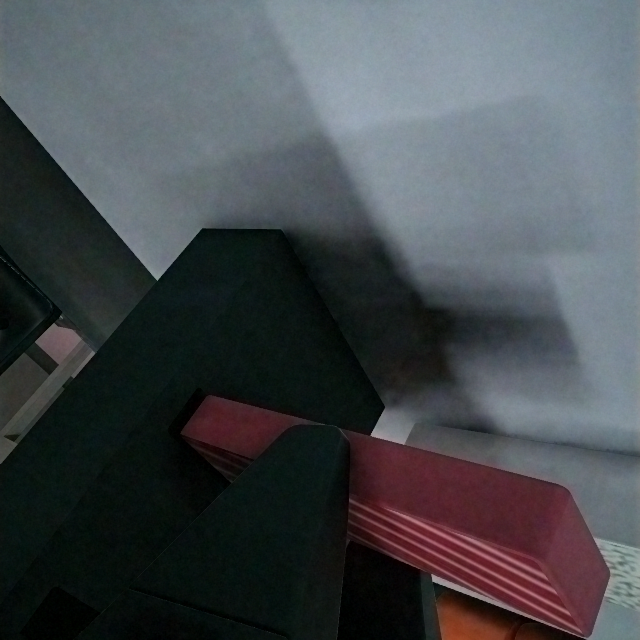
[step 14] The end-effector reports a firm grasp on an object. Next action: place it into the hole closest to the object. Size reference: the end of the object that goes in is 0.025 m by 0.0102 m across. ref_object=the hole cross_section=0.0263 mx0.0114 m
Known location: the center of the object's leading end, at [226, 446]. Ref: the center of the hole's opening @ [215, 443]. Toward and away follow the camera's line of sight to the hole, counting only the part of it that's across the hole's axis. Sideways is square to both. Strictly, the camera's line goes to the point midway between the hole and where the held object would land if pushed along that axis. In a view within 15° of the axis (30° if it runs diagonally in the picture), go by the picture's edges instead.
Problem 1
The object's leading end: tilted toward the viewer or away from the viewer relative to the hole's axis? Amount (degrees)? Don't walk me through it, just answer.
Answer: Away, 6°
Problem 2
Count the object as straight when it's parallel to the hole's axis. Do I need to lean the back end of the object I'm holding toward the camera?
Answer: No.
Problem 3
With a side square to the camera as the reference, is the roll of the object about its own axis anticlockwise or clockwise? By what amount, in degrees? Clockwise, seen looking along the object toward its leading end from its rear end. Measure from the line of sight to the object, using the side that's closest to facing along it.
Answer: Clockwise, 19°
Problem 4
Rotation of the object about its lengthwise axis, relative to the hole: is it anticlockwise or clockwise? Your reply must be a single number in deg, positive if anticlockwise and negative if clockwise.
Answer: 1
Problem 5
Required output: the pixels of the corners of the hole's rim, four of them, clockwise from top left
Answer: [198, 385], [257, 453], [231, 496], [166, 430]
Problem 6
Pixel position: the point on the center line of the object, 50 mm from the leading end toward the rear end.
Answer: [420, 513]
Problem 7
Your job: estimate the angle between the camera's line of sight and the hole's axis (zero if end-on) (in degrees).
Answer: 45°
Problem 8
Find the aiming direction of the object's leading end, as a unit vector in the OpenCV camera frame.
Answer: [-0.72, -0.07, 0.69]
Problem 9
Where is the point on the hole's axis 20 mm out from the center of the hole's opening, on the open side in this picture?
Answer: [284, 465]
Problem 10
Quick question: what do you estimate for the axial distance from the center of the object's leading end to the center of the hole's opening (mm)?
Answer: 3.4 mm
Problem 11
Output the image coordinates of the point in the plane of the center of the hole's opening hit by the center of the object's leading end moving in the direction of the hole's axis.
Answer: [215, 443]
